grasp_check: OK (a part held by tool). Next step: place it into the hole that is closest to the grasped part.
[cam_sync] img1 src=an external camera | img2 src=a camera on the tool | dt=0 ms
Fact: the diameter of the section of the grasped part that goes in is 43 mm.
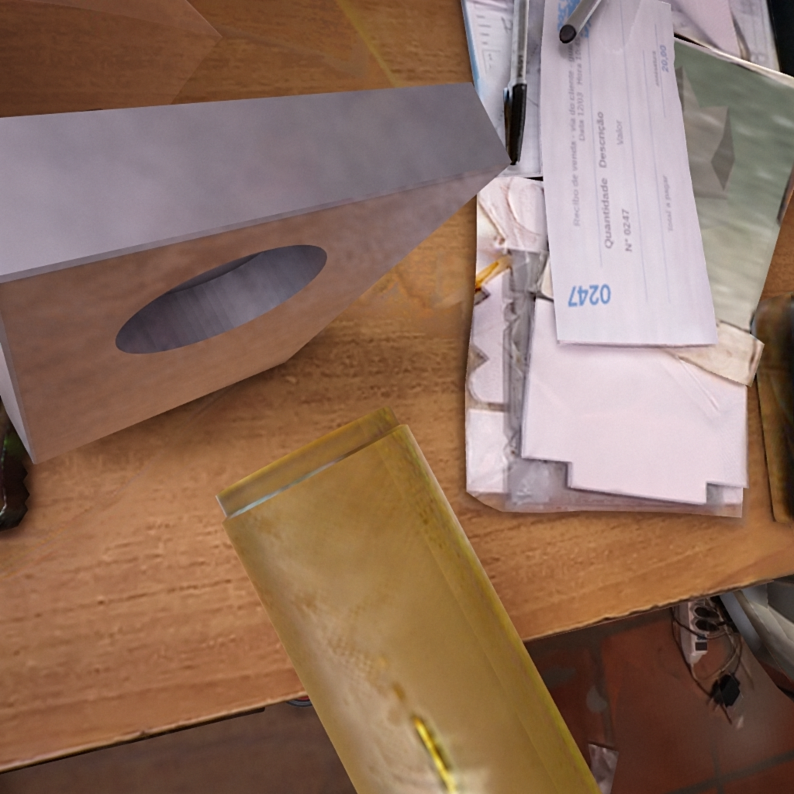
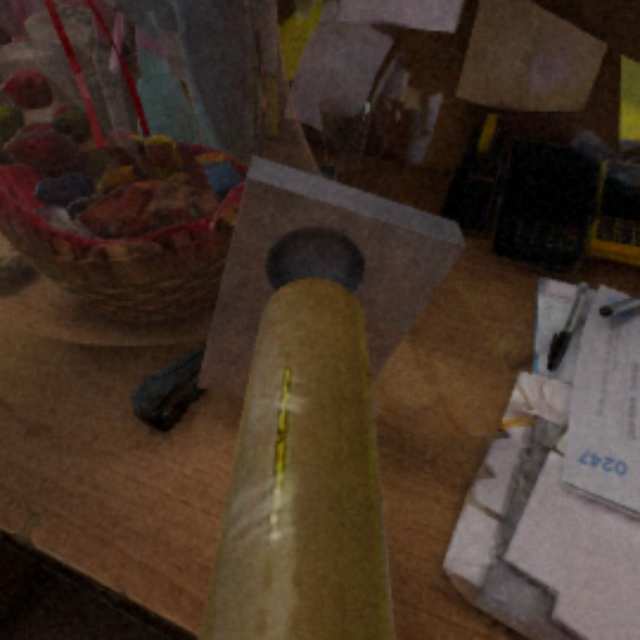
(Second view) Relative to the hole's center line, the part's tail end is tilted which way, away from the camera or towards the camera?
Towards
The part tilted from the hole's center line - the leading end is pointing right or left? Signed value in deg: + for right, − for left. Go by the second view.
1
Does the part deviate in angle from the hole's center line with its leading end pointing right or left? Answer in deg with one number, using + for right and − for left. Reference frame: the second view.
1
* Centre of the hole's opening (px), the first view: (228, 303)
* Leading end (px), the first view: (306, 449)
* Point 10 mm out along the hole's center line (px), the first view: (250, 345)
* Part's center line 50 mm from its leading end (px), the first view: (416, 663)
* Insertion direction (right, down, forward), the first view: [-0.46, -0.89, -0.02]
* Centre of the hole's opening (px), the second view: (314, 270)
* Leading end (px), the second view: (313, 319)
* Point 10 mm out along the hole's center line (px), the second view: (314, 283)
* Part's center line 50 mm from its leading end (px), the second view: (308, 413)
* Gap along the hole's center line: 35.2 mm
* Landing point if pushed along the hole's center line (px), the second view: (315, 268)
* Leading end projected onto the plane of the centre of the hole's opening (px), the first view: (229, 301)
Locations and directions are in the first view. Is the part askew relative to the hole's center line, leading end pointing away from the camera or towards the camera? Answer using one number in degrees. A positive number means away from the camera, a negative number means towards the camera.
4
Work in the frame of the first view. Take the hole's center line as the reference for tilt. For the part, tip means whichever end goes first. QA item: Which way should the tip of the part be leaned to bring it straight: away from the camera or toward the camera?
The tip should be leaned 4° toward the camera.
